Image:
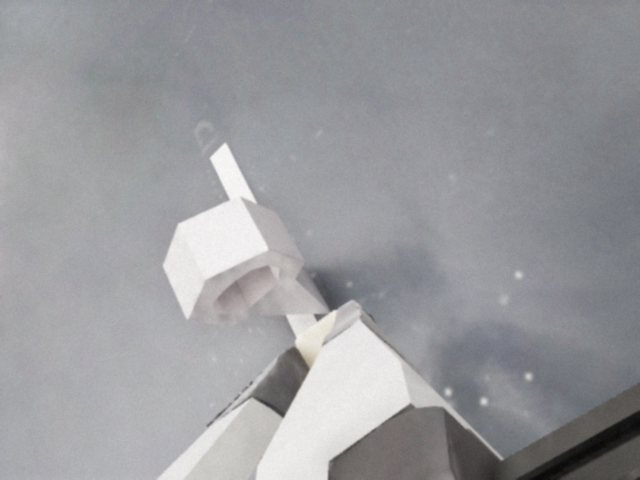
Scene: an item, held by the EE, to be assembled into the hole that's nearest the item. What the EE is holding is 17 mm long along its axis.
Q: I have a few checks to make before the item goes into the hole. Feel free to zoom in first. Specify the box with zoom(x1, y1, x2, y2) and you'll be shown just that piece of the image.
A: zoom(180, 90, 460, 370)
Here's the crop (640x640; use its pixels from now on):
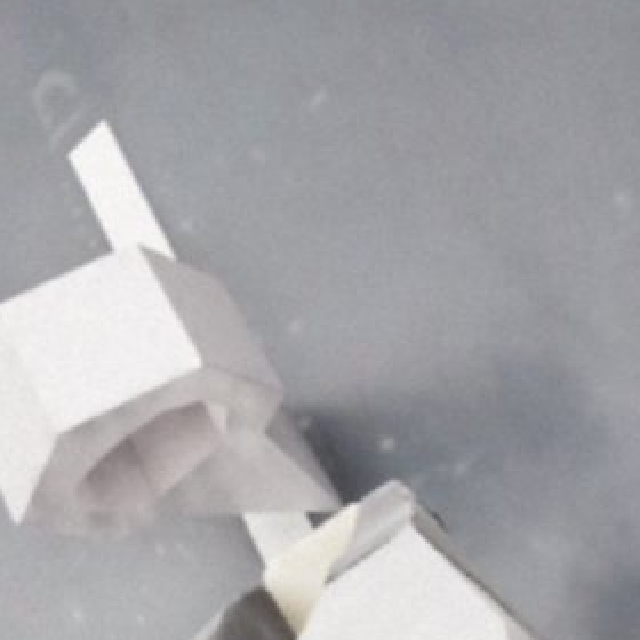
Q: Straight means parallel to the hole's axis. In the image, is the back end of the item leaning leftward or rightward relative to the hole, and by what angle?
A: Rightward, 3°
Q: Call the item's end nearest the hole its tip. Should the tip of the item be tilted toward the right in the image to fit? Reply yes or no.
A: yes
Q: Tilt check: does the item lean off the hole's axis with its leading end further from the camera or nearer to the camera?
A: nearer
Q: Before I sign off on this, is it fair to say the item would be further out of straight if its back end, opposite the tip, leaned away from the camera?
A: Yes
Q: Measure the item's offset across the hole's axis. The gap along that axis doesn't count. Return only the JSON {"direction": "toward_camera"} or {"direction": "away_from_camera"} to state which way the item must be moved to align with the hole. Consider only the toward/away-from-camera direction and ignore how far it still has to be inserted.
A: {"direction": "toward_camera"}
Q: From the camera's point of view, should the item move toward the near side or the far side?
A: Toward the near side.
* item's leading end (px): (316, 532)
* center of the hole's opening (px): (153, 459)
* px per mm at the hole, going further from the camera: 4.2
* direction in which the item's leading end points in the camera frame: [-0.52, -0.82, 0.26]
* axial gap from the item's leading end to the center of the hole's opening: 16.1 mm
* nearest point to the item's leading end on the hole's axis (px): (214, 578)
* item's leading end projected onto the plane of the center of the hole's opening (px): (252, 417)
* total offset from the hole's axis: 12.1 mm
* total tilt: 14 degrees
